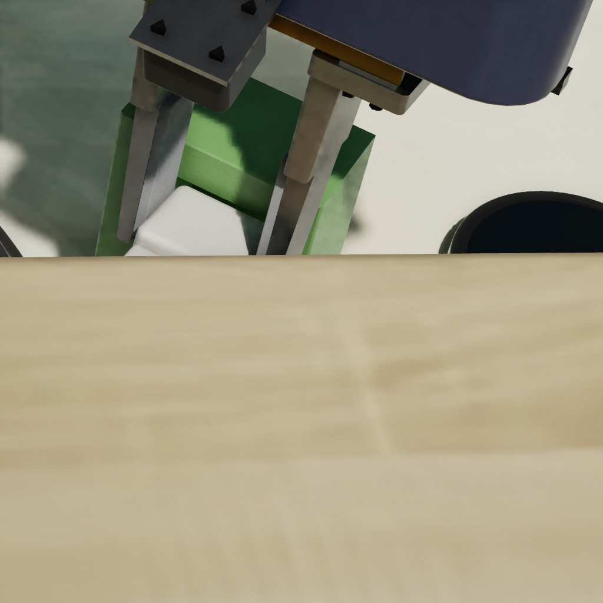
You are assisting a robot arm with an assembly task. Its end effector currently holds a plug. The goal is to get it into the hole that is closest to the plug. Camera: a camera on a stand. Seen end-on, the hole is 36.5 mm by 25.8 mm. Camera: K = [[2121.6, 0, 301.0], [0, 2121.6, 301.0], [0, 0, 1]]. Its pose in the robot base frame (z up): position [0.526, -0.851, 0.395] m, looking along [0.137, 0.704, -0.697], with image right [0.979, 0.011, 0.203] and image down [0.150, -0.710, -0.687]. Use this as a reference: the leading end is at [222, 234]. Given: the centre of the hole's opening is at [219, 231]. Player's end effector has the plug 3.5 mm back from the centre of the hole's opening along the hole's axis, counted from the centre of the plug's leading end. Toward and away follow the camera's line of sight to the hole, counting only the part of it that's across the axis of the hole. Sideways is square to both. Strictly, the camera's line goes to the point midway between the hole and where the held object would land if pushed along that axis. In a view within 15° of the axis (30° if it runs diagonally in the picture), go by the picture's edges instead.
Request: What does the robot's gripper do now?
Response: Swing the plug's tail end 6° farther from the camera, pivoting on its leading end. Shift the plug 1.2 mm left and 3.5 mm farther from the camera. Then slide it straight in.
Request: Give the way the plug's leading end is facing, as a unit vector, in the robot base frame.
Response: [0.41, 0.91, -0.11]
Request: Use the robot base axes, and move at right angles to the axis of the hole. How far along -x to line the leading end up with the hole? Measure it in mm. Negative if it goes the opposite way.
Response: 2.0
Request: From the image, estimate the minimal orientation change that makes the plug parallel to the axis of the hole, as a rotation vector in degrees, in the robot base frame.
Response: [6, -3, -1]
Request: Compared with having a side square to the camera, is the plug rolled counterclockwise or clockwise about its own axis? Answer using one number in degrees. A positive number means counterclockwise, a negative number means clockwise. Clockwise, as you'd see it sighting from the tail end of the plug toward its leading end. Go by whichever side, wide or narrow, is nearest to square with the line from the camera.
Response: 19
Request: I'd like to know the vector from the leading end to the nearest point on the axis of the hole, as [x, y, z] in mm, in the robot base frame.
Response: [-2.0, 0.9, -3.0]
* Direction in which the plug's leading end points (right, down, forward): [0.38, -0.51, 0.77]
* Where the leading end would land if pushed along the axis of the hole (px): [228, 227]
